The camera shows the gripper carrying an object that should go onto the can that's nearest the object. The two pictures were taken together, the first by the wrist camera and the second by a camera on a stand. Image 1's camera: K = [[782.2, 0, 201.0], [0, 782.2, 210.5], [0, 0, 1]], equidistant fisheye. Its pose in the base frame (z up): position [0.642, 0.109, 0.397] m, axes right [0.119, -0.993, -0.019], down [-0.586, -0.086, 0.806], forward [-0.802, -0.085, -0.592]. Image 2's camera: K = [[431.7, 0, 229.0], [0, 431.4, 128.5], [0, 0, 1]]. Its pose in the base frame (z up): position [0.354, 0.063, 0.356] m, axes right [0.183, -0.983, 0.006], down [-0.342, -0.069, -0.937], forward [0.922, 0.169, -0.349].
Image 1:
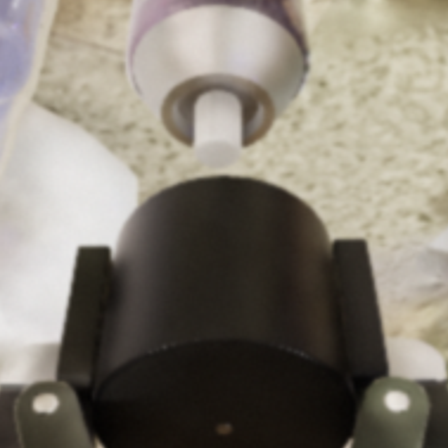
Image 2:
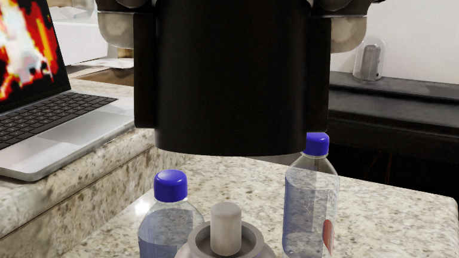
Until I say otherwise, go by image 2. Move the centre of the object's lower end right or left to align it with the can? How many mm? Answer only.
1.4 mm left
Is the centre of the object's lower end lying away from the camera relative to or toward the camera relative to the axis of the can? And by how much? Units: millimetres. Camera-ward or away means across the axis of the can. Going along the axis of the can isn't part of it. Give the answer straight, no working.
6.2 mm toward
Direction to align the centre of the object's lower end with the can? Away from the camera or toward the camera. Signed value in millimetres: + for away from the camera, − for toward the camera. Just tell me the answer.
6.2
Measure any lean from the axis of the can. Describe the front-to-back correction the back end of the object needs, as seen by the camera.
Leaning toward the camera
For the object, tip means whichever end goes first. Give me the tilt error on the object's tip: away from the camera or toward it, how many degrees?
Toward the camera, 15°
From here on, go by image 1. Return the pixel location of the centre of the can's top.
(217, 155)
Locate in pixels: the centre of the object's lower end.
(223, 264)
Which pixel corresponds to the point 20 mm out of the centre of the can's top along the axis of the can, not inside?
(216, 220)
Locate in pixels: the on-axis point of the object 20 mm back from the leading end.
(223, 326)
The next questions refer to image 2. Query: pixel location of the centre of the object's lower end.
(230, 146)
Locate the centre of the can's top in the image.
(225, 208)
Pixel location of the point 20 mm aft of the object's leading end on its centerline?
(231, 87)
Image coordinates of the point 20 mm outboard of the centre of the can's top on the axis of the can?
(226, 160)
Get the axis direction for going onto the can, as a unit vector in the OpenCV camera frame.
[-0.01, 0.94, 0.35]
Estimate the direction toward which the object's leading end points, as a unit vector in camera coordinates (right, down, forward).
[-0.02, 1.00, 0.09]
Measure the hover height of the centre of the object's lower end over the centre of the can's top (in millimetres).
28.1
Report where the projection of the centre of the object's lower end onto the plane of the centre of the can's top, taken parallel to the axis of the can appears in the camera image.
(229, 216)
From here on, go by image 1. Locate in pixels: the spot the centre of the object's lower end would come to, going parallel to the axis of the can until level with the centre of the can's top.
(224, 171)
